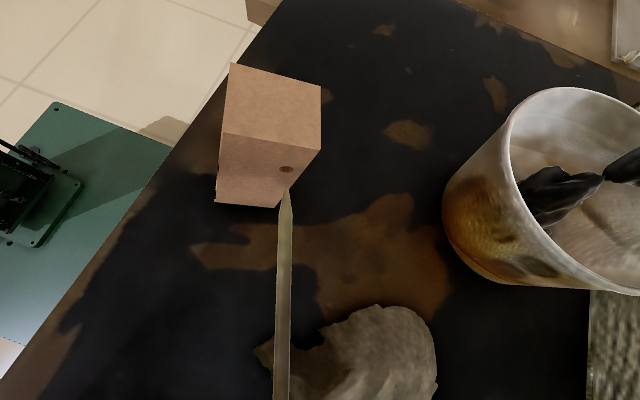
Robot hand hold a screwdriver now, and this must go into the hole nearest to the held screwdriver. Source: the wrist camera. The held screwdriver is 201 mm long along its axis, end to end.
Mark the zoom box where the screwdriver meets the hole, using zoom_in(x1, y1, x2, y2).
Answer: zoom_in(240, 140, 340, 240)
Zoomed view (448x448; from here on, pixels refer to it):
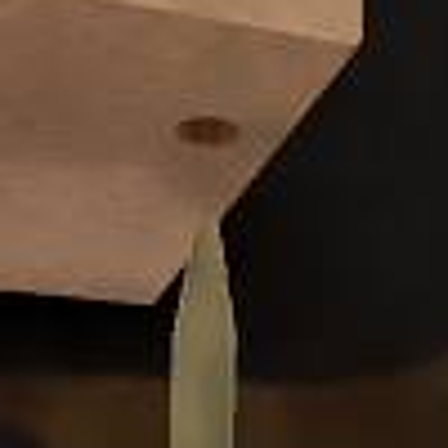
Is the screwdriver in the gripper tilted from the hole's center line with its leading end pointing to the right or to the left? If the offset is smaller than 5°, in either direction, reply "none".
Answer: none
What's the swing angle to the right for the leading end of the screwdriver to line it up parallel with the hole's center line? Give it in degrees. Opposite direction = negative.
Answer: 1
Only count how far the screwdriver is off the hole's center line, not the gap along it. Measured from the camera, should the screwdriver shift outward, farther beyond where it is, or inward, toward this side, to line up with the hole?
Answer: Outward
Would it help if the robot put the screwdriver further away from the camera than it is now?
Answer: Yes
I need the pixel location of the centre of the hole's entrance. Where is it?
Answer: (208, 131)
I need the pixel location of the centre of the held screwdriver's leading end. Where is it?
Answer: (207, 218)
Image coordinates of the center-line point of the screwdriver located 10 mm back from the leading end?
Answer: (205, 313)
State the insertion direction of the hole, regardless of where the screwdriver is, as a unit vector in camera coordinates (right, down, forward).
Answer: [0.00, -0.95, 0.32]
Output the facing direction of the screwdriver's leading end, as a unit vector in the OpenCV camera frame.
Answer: [-0.02, -0.96, 0.28]
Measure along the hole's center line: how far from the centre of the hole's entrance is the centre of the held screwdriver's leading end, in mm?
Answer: 11.8 mm
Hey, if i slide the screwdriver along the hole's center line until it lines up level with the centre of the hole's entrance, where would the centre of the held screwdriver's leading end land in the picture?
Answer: (211, 113)
